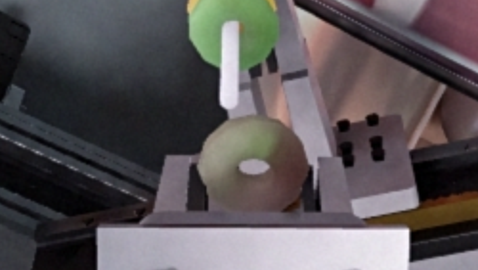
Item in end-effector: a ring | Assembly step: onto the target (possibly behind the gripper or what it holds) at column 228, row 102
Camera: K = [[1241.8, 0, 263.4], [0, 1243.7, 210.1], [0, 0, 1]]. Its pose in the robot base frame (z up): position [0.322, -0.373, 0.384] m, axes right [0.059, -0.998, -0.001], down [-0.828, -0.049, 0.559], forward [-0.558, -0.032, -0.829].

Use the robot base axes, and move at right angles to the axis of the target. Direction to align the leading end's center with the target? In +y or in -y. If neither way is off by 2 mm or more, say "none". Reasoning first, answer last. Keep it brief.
Move right ≈ -4.6 mm, along [0.02, -1.00, 0.00]
Move away from the camera ≈ -0.2 mm, along [-1.00, -0.02, 0.00]
y: -4.6 × -1.0 + -0.2 × -0.02 = 4.6 mm
Final answer: +y

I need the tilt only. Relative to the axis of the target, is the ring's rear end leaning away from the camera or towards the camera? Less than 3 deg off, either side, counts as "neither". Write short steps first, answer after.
If it were straight, the ring would be seen about 31° from end-on
It's seen about 32° from end-on
Its rear end leans 32 - 31 = 1° away from the camera, so its leading end points towards the camera
Final answer: neither

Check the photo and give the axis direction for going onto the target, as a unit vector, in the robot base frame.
[0.00, 0.00, -1.00]

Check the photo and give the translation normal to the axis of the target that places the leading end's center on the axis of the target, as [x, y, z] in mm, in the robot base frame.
[0.1, 4.6, 0.0]

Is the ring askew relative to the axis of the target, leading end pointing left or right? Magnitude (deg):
0 deg
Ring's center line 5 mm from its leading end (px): [253, 170]
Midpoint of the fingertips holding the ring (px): [253, 192]
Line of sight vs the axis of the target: 29 deg
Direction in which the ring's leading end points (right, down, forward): [0.00, -0.56, 0.83]
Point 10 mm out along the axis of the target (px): [227, 130]
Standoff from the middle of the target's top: 17.3 mm
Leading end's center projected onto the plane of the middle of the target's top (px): [254, 104]
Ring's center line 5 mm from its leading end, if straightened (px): [253, 170]
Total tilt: 0 deg
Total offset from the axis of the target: 4.6 mm
